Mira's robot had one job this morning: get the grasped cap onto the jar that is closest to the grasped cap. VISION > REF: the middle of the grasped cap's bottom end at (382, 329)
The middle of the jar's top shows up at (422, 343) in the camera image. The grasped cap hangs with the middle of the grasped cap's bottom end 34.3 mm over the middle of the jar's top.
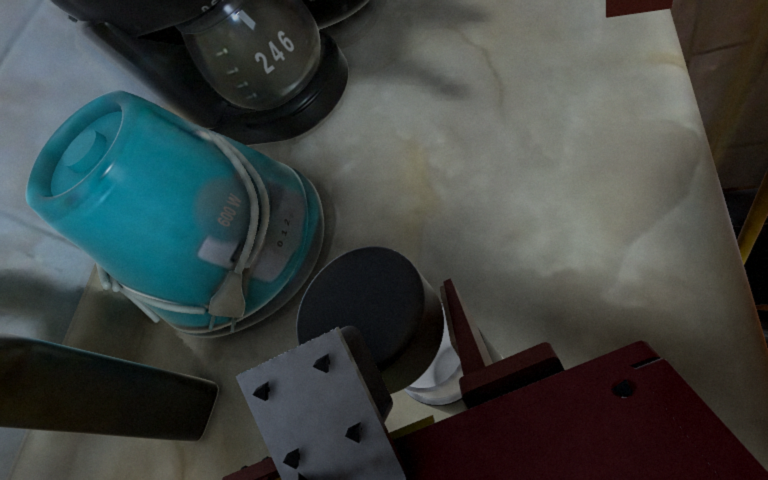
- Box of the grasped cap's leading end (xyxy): [326, 271, 444, 396]
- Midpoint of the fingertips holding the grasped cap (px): (399, 330)
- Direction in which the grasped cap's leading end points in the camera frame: [0.43, 0.51, 0.75]
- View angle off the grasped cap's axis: 33 degrees
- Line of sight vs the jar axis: 24 degrees
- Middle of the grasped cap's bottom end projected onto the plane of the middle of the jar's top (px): (413, 350)

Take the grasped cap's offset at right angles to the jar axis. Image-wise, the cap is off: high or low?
Low

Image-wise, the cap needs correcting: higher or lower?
Higher

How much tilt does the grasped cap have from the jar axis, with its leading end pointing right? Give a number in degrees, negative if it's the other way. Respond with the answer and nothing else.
2

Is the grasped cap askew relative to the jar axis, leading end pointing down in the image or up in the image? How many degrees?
Down, 5 degrees

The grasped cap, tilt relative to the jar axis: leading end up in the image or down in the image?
Down
